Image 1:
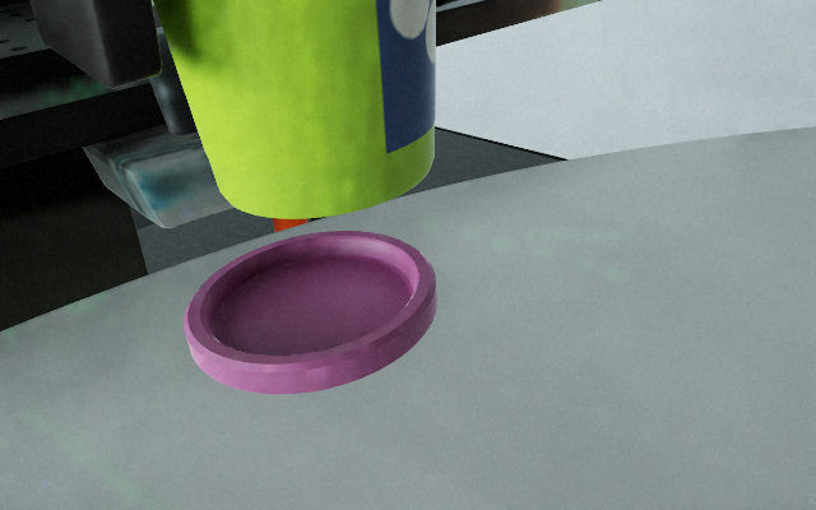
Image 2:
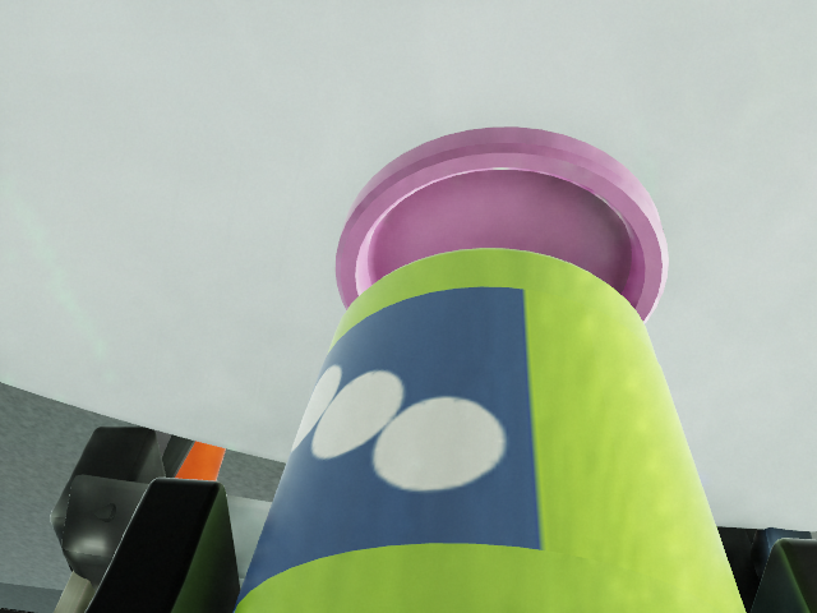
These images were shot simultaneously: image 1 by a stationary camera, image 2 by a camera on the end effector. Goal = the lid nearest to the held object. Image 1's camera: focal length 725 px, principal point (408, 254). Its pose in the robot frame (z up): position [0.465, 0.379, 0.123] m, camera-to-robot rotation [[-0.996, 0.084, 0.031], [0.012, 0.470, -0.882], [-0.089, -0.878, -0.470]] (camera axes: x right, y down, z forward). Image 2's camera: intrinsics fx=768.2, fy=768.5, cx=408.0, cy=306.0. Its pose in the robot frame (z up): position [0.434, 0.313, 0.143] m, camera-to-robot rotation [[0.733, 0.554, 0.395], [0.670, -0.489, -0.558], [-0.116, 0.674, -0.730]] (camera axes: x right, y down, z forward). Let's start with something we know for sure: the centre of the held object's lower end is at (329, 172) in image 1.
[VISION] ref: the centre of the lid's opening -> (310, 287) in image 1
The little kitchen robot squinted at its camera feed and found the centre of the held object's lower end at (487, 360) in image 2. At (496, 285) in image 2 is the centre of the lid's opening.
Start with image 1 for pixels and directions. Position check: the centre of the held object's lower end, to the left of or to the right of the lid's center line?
Right
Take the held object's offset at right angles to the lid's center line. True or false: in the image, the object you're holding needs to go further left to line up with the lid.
True
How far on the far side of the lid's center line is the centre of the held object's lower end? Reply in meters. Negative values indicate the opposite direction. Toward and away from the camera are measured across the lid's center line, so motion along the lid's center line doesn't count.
-0.0082
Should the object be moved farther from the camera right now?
Yes
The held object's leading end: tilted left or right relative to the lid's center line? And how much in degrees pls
0°
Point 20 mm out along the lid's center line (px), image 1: (294, 192)
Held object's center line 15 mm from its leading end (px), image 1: (316, 84)
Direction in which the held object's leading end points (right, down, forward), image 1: [0.09, 0.88, 0.47]
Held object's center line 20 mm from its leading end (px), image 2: (478, 504)
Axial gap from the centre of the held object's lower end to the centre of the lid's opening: 0.0259 m
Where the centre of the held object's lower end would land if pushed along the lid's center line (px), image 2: (494, 230)
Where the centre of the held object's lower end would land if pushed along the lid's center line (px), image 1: (348, 303)
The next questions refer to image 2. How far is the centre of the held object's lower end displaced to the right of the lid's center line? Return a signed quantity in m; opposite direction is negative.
-0.0007
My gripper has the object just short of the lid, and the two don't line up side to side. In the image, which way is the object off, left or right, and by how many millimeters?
Left, 0.7 mm
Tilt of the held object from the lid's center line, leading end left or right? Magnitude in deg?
0°
